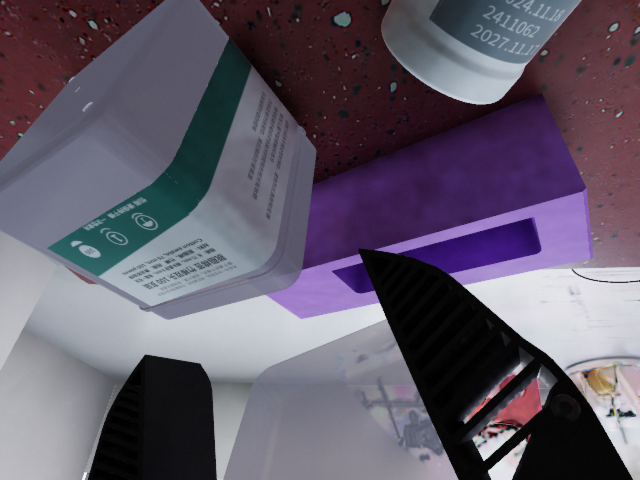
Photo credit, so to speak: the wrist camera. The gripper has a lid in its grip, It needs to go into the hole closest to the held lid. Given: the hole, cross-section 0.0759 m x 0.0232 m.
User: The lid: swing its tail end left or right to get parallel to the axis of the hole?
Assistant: left

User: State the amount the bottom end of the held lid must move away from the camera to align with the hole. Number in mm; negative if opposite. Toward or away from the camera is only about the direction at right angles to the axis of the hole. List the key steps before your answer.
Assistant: Leading end at [344, 356], hole at [430, 262]
Gap along the axis ≈ 32.9 mm
Pushed straight in, it lands at [346, 279]
Its miss has a component of 14.5 px away from the camera
Scale that way ≈ 1.27 px/mm
Offset = 14.5 / 1.27 = 11.4 mm
Final answer: -11.4

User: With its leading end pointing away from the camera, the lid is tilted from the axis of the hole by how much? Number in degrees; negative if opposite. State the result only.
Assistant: 29

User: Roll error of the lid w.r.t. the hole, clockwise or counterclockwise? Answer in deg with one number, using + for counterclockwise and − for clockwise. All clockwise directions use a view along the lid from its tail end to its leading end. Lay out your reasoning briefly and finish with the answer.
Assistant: Across its leading end, its midline runs from [275, 383] to [422, 325]
Matched to the hole, that would run from [275, 382] to [423, 326]
So it's rolled about 1° counterclockwise
Final answer: 1

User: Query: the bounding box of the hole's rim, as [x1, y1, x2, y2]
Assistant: [331, 216, 543, 294]

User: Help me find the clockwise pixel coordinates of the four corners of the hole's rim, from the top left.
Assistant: [331, 270], [534, 216], [543, 252], [357, 294]

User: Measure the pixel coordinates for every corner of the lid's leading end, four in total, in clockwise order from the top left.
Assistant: [263, 368], [412, 307], [432, 342], [287, 397]

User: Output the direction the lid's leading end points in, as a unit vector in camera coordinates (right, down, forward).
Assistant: [0.08, -0.43, 0.90]

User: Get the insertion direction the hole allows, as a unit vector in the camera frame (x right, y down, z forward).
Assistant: [0.06, -0.81, 0.58]
